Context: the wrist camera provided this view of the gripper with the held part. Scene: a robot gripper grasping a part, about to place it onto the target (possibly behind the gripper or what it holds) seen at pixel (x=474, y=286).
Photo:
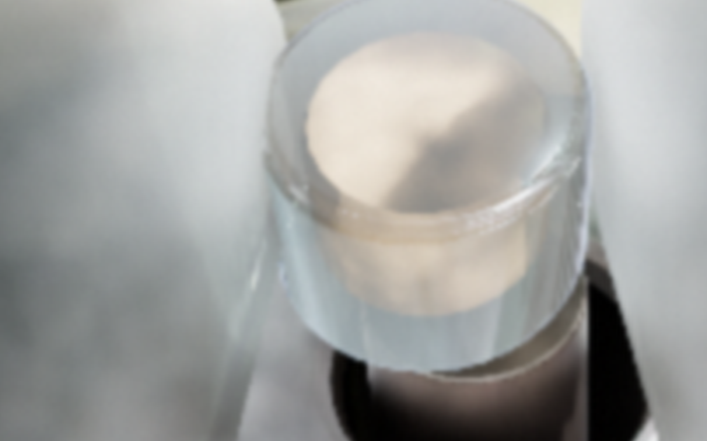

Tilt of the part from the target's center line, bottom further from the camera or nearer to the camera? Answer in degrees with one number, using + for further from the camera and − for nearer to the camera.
10
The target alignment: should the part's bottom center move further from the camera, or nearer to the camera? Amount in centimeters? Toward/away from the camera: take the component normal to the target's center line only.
nearer, 0.19 cm
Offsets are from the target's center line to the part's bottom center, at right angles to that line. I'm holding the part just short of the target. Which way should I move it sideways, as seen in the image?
Right.
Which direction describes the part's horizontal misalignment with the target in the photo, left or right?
Left
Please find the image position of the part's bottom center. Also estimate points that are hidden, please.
(433, 234)
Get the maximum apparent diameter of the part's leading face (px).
309 px
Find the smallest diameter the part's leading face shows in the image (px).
257 px
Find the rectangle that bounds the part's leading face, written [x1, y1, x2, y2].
[278, 117, 585, 375]
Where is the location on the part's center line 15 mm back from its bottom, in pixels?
(425, 110)
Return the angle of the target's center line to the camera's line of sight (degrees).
43 degrees
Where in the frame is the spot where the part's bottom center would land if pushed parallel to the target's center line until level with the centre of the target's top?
(436, 272)
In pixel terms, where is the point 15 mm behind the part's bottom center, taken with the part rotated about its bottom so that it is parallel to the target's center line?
(422, 86)
